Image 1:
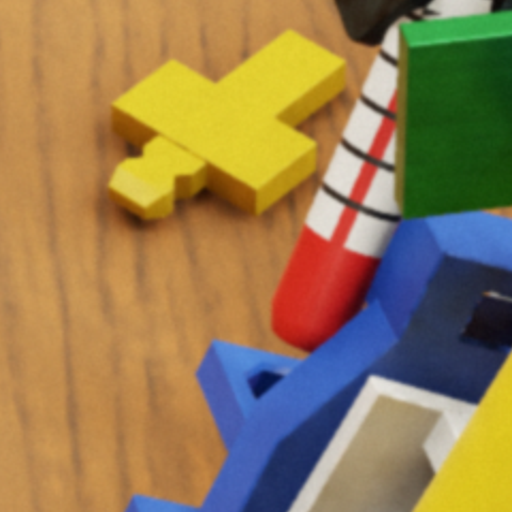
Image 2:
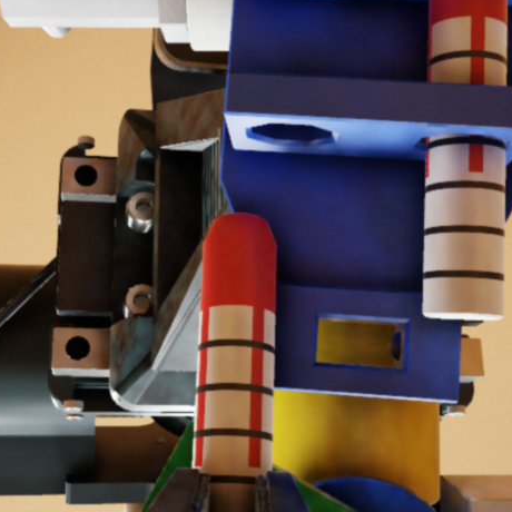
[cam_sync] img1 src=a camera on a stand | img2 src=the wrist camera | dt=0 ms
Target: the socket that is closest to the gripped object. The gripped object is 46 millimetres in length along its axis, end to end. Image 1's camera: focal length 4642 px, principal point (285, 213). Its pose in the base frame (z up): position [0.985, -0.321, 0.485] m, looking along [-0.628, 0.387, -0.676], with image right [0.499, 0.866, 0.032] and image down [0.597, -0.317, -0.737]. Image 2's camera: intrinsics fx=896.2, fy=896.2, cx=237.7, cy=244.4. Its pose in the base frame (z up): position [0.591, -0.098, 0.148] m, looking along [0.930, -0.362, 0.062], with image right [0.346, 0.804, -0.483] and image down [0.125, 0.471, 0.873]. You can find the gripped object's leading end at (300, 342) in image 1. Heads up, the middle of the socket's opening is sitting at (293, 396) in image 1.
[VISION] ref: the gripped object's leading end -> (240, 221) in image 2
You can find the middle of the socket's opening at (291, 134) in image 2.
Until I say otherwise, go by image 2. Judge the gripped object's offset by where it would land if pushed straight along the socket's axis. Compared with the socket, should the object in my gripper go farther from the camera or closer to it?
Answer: It should go closer to the camera.
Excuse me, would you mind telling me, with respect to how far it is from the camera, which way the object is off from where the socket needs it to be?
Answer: Too far from the camera
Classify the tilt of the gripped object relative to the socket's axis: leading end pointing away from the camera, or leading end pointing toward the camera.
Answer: Away
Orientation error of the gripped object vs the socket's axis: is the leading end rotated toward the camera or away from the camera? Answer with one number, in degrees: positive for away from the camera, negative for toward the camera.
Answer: +13
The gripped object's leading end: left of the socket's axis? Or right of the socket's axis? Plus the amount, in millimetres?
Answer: Left, 5.6 mm
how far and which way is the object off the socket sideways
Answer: 5.6 mm left
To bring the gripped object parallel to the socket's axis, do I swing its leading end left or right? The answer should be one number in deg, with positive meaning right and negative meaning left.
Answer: +2
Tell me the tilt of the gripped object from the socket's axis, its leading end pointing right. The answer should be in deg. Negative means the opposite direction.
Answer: -2
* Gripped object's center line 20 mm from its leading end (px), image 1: (376, 167)
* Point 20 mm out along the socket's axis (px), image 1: (376, 245)
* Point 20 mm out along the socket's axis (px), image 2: (282, 303)
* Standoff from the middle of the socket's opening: 9.8 mm
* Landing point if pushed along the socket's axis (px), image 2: (245, 143)
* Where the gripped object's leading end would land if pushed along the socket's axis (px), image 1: (259, 417)
